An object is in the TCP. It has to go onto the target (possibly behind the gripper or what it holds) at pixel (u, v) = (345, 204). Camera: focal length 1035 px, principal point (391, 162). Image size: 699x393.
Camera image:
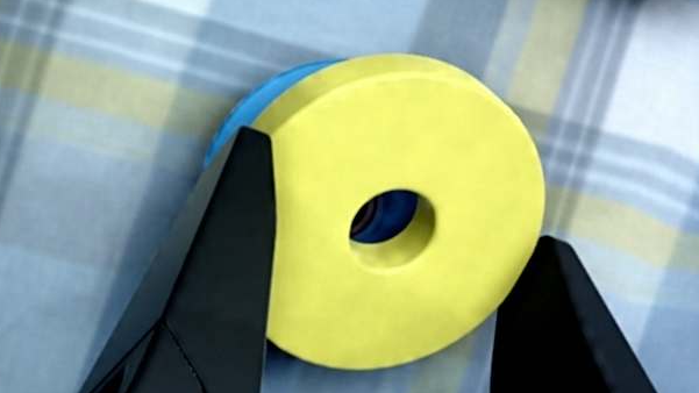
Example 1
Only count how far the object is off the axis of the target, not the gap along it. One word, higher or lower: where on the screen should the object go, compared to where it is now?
lower
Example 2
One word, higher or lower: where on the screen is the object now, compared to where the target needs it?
higher
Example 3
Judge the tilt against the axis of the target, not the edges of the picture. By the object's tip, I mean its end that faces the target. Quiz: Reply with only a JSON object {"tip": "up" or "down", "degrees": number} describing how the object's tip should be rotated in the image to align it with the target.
{"tip": "down", "degrees": 23}
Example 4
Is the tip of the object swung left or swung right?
It's swung left.
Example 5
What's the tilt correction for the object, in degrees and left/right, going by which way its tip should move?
9° right
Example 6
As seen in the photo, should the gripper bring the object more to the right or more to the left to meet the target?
It should bring it more to the left.
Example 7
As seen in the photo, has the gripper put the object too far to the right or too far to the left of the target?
It has put it too far to the right.
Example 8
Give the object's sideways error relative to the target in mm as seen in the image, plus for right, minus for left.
+2.2 mm
